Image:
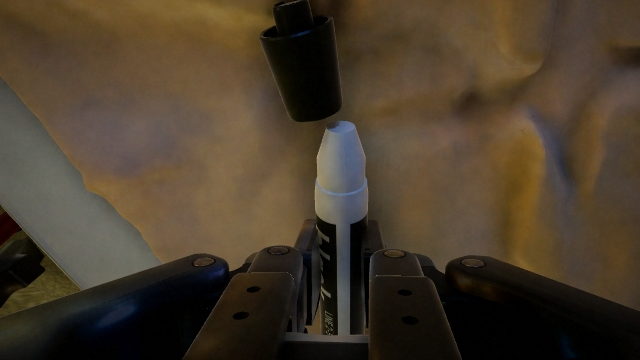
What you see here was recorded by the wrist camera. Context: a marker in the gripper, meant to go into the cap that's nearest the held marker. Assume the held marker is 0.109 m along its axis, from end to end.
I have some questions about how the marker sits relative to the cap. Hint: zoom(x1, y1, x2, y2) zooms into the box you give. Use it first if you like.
zoom(270, 30, 500, 260)
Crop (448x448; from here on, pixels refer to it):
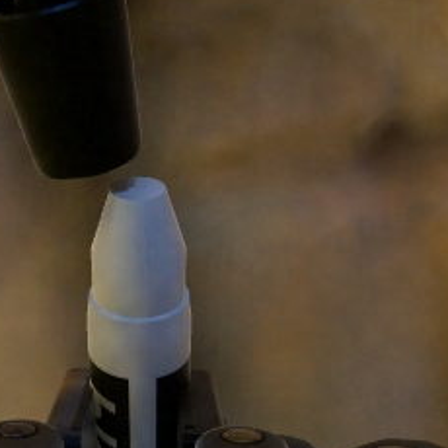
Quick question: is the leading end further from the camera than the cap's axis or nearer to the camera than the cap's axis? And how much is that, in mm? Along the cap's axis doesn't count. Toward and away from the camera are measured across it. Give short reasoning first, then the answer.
Leading end at (137, 188), cap at (89, 155)
Gap along the axis ≈ 5.2 mm
Pushed straight in, it lands at (130, 155)
Its miss has a component of 10.2 px nearer to the camera
Scale that way ≈ 2.71 px/mm
Offset = 10.2 / 2.71 = 3.8 mm
=> nearer, 3.8 mm
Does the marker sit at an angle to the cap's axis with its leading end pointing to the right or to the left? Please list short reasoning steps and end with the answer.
Leading end at (137, 188)
50 mm back along its center line: (140, 443)
If it were straight, that would be at (190, 437)
The difference has a component of 51.0 px to the left
At about 5.59 px/mm, that's 51.0 / 5.59 = 9.1 mm
Its back end leans asin(9.1 / 50) = 10° that way, so its leading end points to the right
=> right
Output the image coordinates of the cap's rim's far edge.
(86, 137)
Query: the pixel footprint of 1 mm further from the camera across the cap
2.6
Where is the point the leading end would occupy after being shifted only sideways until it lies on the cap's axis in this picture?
(96, 186)
